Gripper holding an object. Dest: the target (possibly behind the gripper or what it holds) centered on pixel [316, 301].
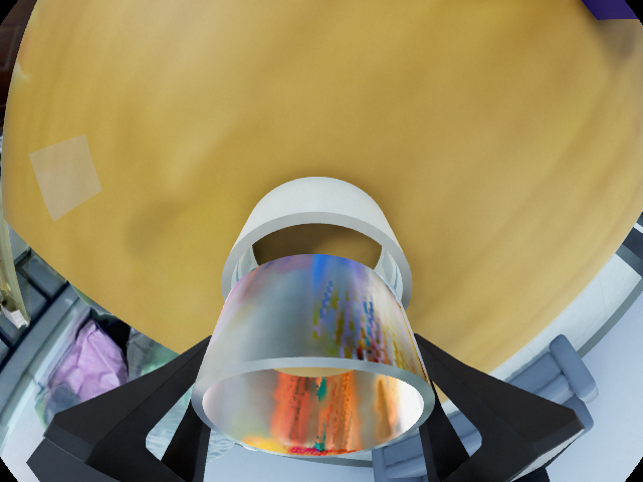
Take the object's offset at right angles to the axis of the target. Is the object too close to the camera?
No.

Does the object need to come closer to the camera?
Yes.

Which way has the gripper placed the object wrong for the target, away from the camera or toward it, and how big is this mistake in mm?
Away from the camera, 15.1 mm.

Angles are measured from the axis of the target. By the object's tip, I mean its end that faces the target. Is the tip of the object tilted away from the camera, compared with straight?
Yes

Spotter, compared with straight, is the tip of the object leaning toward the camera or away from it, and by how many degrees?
Away from the camera, 2°

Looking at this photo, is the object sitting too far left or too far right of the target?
It's sitting too far left.

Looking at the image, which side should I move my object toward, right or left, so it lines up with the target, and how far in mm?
Right, 1.3 mm

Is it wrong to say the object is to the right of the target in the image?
Yes
